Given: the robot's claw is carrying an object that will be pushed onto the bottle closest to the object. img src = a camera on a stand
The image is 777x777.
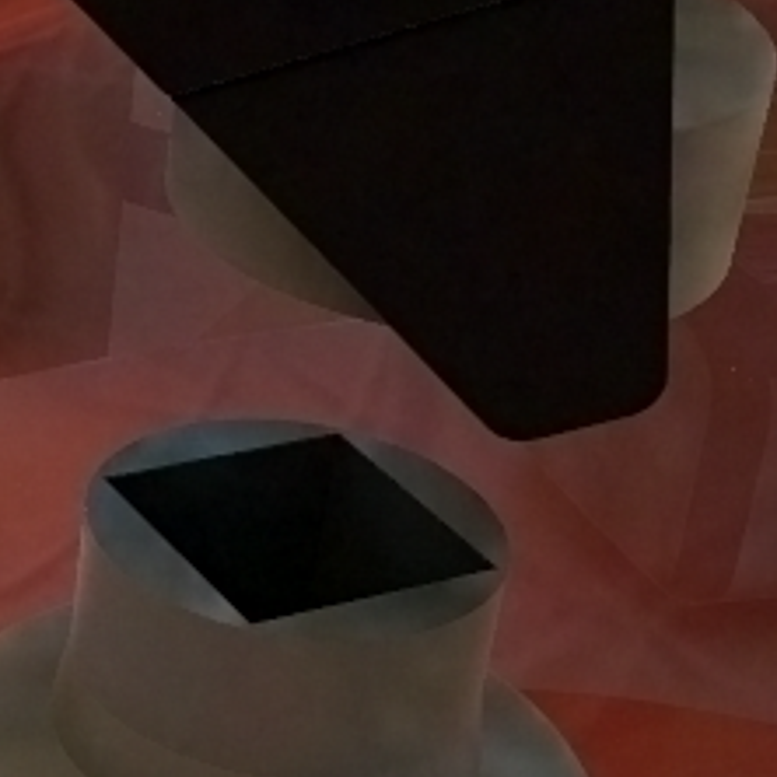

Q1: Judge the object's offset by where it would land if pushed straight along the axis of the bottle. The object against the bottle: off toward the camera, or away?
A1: away
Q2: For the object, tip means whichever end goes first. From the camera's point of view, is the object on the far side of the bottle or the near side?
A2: The far side
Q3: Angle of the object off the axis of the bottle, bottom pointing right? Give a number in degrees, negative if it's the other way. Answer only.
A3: 0
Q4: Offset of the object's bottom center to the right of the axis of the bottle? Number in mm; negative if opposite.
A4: 6.7
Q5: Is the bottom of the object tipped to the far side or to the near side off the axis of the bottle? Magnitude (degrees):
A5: 1° to the far side
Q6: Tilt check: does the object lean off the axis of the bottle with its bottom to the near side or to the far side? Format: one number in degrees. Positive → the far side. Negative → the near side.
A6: 1
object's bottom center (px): (446, 206)
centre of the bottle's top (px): (297, 521)
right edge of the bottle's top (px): (511, 556)
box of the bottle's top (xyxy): [87, 419, 510, 637]
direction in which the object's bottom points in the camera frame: [-0.08, 0.83, 0.55]
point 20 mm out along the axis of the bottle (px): (336, 272)
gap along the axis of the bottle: 23.4 mm
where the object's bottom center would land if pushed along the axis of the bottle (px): (394, 495)
